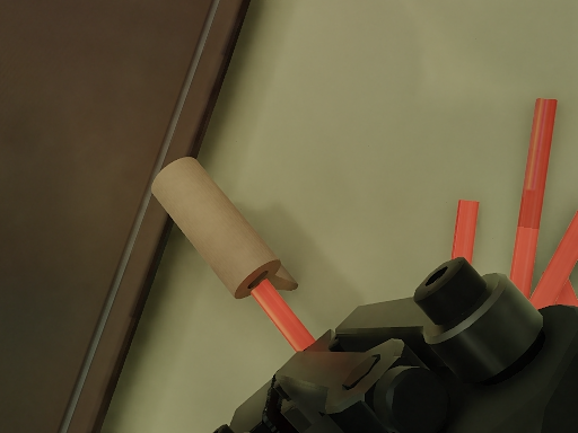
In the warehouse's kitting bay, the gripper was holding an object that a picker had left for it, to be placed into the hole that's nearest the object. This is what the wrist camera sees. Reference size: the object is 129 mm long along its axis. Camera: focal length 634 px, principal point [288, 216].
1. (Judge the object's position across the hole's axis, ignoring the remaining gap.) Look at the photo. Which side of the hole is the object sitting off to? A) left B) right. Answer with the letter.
A
